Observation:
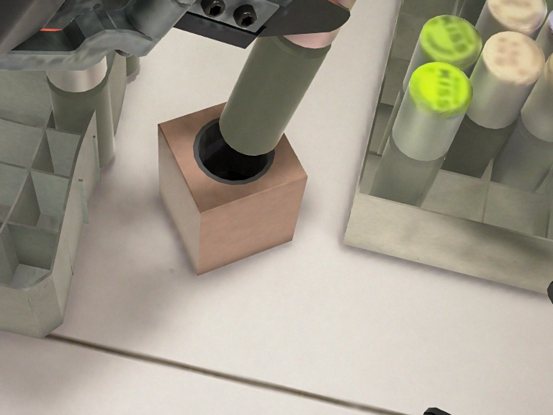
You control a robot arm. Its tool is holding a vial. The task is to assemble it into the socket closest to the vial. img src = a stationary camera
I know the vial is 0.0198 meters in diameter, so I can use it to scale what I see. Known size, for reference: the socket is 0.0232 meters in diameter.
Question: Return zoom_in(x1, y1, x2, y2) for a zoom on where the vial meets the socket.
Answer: zoom_in(130, 0, 370, 240)
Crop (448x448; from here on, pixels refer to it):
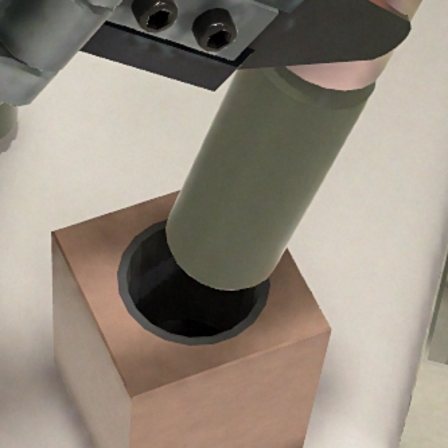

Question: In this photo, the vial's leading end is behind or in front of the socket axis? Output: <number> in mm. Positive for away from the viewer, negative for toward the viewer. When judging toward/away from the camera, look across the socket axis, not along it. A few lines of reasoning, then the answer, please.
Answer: Bottom at (218, 248), socket at (193, 279)
Gap along the axis ≈ 8.3 mm
Pushed straight in, it lands at (215, 274)
Its miss has a component of 7.0 px away from the viewer
Scale that way ≈ 4.87 px/mm
Offset = 7.0 / 4.87 = 1.4 mm
=> 1.4

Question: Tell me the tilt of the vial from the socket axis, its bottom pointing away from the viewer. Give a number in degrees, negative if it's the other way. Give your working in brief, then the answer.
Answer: Bottom at (218, 248)
30 mm back along its center line: (277, 132)
If it were straight, that would be at (231, 143)
The difference has a component of 20.0 px away from the viewer
At about 5.16 px/mm, that's 20.0 / 5.16 = 3.9 mm
Its upper end leans asin(3.9 / 30) = 7° that way, so its bottom points toward the viewer
=> -7

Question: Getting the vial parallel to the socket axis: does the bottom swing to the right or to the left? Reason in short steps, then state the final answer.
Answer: Bottom at (218, 248)
30 mm back along its center line: (277, 132)
If it were straight, that would be at (231, 143)
The difference has a component of 44.6 px to the right
At about 6.4 px/mm, that's 44.6 / 6.4 = 7.0 mm
Its upper end leans asin(7.0 / 30) = 13° that way, so its bottom points to the left
=> right
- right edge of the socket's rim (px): (261, 287)
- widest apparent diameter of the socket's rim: 134 px
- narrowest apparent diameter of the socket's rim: 113 px
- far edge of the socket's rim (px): (200, 223)
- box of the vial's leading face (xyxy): [164, 204, 271, 294]
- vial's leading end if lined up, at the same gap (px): (196, 253)
